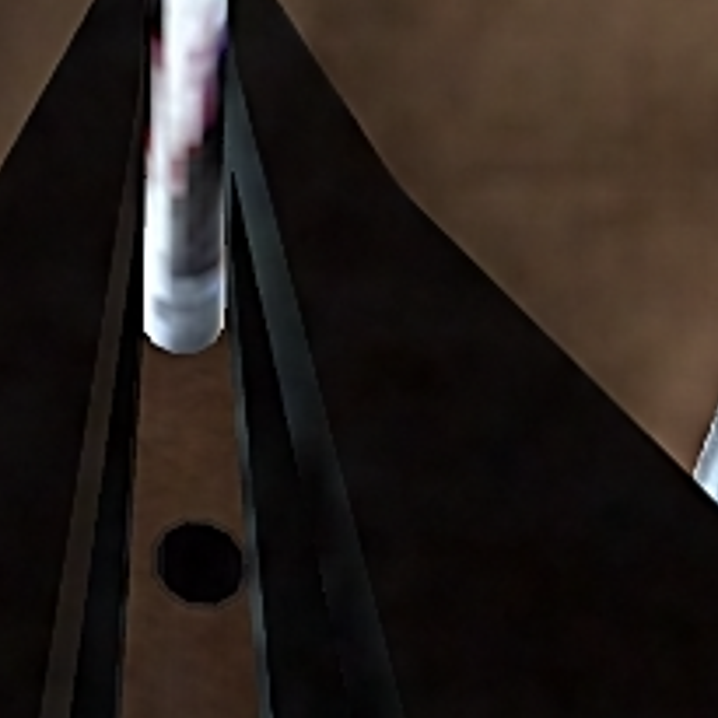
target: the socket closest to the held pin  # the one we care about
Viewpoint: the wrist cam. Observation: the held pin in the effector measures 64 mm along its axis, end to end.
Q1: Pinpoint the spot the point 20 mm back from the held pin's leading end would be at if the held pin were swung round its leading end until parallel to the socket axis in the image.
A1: (199, 119)

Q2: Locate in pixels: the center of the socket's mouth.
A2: (200, 562)

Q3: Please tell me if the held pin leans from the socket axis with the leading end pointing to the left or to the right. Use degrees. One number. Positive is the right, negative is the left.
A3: 2.8

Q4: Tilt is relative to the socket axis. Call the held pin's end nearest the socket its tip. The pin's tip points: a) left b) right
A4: b

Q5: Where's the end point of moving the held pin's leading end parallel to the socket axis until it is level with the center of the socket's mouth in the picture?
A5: (165, 541)

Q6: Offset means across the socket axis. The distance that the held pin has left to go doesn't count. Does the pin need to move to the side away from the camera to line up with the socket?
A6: No

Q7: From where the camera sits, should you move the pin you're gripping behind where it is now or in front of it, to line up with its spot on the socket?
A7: In front

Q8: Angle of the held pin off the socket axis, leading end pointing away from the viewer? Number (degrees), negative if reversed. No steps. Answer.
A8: 12.0

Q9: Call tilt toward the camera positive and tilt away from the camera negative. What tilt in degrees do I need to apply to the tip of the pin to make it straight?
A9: +12.0°

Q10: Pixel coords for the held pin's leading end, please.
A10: (182, 323)

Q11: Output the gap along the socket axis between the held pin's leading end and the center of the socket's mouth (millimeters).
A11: 23
